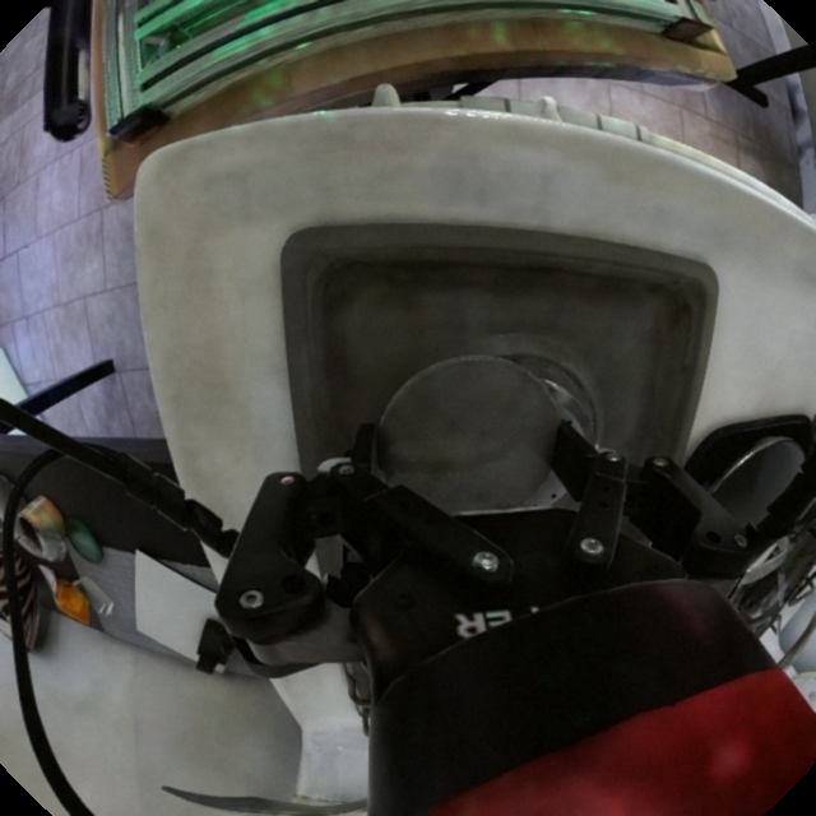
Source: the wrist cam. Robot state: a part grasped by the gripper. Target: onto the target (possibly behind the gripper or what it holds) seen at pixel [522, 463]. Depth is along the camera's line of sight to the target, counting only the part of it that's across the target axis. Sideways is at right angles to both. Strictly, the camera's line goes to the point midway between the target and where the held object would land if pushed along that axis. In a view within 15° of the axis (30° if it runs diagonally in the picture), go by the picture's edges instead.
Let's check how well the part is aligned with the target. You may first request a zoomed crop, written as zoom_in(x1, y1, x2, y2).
zoom_in(310, 220, 700, 610)
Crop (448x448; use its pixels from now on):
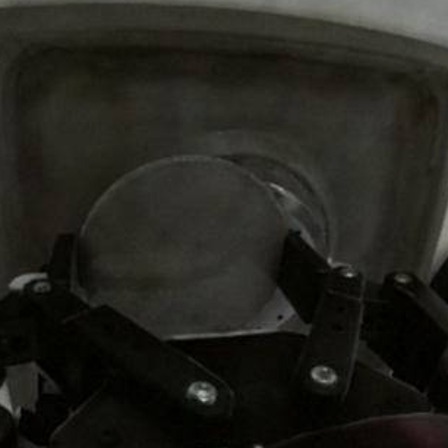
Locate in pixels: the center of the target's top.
(244, 279)
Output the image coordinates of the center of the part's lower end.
(185, 260)
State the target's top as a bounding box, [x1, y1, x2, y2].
[165, 204, 315, 341]
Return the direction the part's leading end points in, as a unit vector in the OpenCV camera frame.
[-0.04, -0.36, 0.93]
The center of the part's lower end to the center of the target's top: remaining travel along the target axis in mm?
8.9 mm
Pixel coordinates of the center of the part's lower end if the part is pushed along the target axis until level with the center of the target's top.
(181, 250)
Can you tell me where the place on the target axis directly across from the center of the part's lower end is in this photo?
(250, 290)
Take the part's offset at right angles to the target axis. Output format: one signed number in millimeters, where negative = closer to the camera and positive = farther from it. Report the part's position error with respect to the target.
-25.7
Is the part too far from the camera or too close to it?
Too close to the camera, by 25.7 mm.
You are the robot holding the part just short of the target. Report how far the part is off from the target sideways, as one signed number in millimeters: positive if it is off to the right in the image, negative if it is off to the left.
-18.7 mm
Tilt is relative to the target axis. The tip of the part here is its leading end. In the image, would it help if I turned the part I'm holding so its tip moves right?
Yes
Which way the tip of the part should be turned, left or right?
It should be turned to the right.
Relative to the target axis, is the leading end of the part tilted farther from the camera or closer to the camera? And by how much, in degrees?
0 degrees
